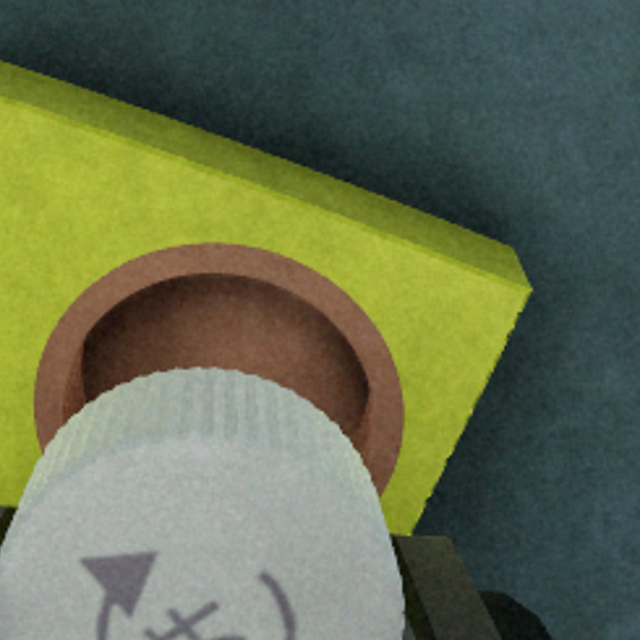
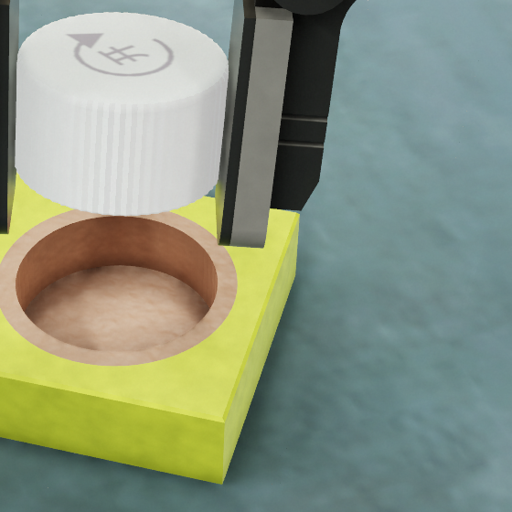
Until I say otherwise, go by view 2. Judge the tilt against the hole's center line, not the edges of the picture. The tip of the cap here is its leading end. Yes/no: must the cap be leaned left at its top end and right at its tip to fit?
yes

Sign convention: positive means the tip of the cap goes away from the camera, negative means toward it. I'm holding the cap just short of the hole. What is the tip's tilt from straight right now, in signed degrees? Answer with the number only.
-9
